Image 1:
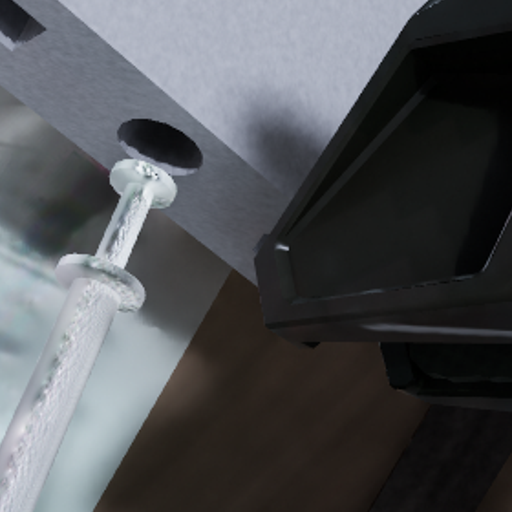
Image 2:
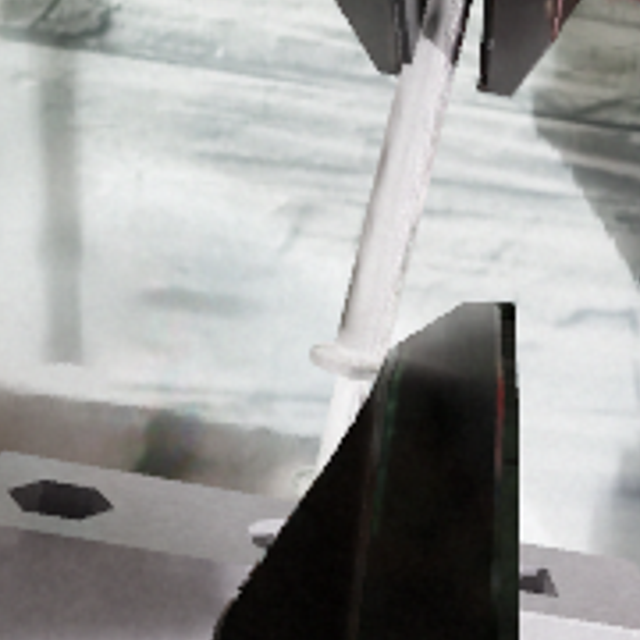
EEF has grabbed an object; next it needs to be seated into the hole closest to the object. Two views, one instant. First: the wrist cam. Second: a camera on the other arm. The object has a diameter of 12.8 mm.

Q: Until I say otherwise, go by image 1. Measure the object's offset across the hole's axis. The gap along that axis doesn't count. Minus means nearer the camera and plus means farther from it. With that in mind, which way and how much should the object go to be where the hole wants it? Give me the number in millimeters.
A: +3.9 mm
